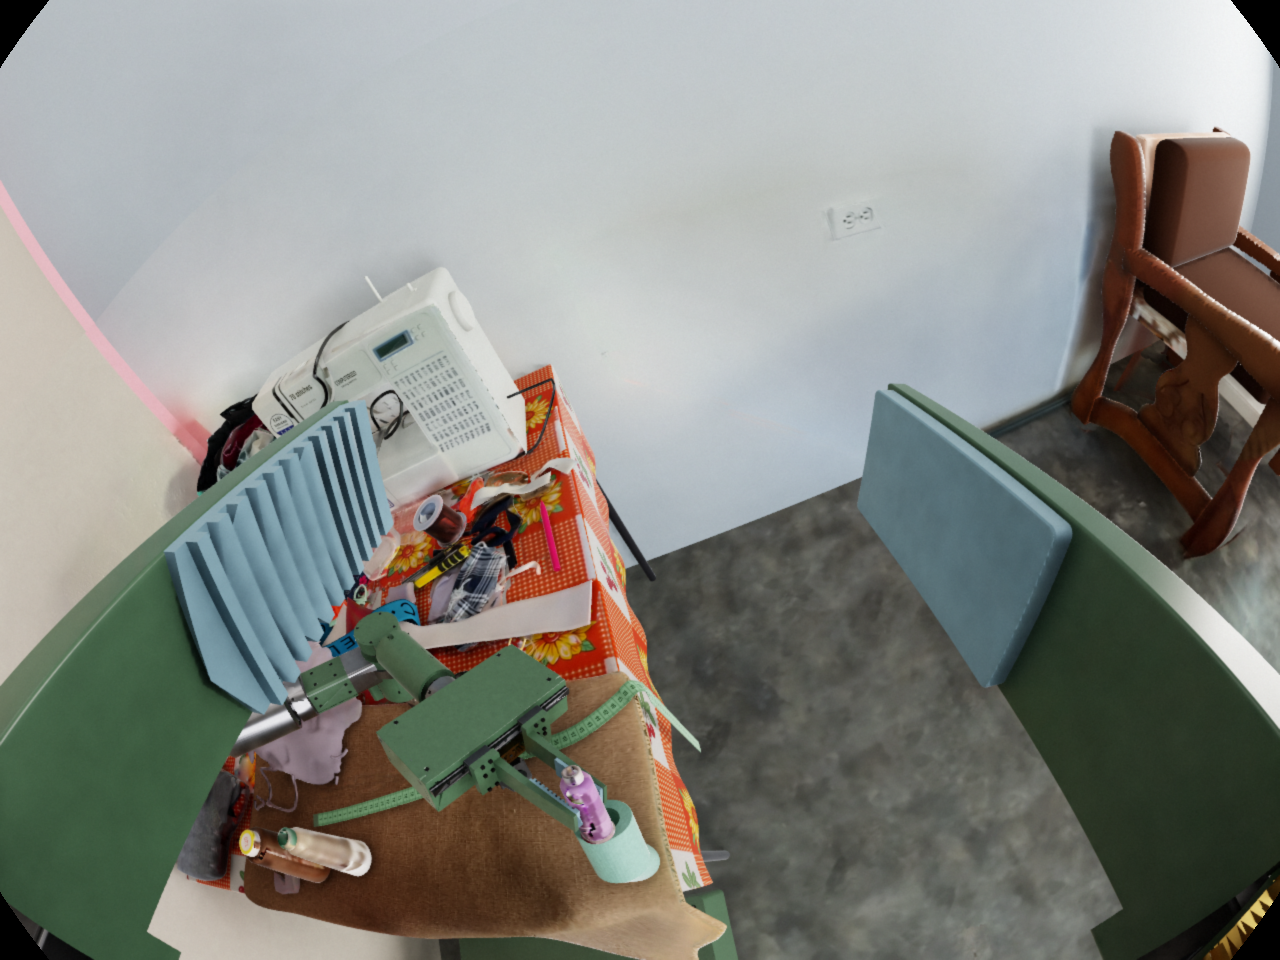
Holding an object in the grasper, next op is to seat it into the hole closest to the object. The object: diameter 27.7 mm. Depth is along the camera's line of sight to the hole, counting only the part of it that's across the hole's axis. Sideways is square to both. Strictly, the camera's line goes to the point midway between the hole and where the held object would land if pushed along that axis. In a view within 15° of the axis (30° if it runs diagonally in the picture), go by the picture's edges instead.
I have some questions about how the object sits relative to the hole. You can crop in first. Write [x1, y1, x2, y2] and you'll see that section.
[490, 740, 660, 910]
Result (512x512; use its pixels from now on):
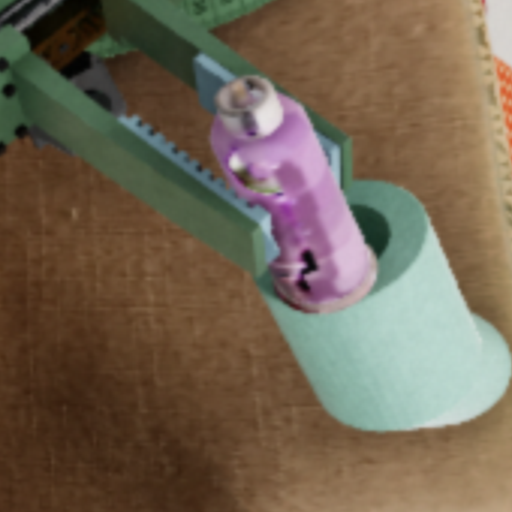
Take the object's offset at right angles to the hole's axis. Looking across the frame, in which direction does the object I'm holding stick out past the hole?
To the left.
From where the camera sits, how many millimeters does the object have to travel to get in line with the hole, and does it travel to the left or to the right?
6.7 mm, to the right
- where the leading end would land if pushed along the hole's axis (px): [328, 279]
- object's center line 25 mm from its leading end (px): [300, 215]
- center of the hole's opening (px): [337, 241]
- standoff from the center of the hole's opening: 0.0014 m
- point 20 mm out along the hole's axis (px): [314, 192]
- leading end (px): [326, 276]
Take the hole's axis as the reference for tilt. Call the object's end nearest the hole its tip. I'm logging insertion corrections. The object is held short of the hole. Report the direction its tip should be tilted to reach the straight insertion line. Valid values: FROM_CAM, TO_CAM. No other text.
TO_CAM
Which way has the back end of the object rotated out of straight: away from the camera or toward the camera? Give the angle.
Toward the camera, 2.3°
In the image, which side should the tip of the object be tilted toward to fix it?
Right
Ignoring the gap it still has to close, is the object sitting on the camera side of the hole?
Yes
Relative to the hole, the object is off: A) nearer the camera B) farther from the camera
A
